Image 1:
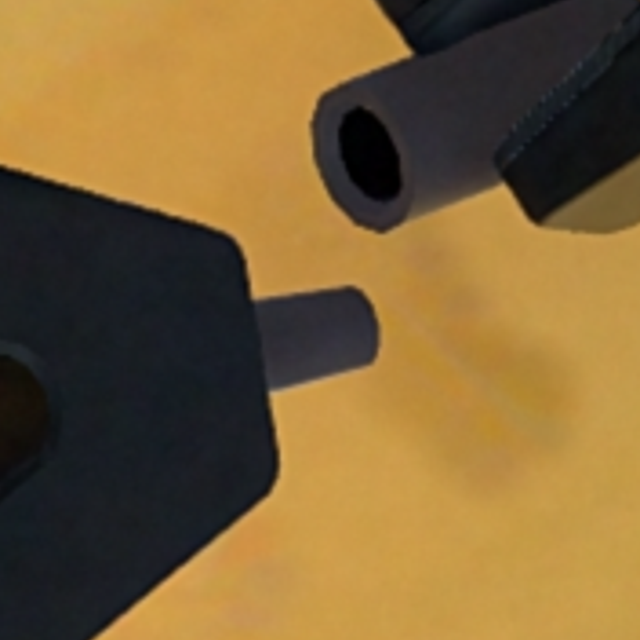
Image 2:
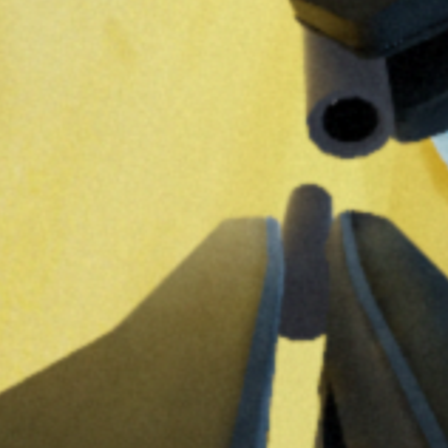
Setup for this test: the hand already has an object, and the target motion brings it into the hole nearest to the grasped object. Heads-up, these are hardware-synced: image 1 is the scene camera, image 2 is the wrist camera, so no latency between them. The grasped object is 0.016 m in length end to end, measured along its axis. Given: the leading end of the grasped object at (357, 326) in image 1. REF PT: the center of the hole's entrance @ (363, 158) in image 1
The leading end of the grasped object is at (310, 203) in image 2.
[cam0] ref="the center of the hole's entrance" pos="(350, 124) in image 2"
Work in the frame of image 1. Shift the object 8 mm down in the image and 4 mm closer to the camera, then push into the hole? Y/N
No. That move goes the wrong way. Tilt the object's back end 9 deg down in the image and 4 deg closer to the camera, pivoting on its leading end. Move the object 8 mm up in the image and 4 mm closer to the camera. Then slide it straight in.
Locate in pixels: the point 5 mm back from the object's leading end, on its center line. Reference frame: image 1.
(280, 342)
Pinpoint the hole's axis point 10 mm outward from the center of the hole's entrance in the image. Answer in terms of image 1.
(221, 213)
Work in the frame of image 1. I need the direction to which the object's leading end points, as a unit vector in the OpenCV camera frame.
[0.85, -0.16, 0.50]
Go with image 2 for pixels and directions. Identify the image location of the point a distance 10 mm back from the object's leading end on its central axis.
(303, 266)
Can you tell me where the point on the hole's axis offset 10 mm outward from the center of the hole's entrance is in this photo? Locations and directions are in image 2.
(356, 195)
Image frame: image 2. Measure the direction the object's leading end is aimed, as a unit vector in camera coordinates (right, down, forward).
[0.05, -0.35, 0.94]
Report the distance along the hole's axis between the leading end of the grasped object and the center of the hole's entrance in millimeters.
1 mm
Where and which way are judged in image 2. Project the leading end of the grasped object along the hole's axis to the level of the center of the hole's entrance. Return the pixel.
(309, 193)
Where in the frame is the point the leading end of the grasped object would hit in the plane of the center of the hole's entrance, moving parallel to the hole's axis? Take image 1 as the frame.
(377, 318)
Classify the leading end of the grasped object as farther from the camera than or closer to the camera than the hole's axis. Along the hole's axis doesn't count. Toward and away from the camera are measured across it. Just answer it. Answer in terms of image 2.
Farther
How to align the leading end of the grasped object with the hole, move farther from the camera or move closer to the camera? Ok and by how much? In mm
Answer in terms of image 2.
8 mm closer
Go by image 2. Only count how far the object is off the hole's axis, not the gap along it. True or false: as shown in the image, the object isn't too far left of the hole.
False
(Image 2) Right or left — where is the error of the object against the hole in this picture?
Left
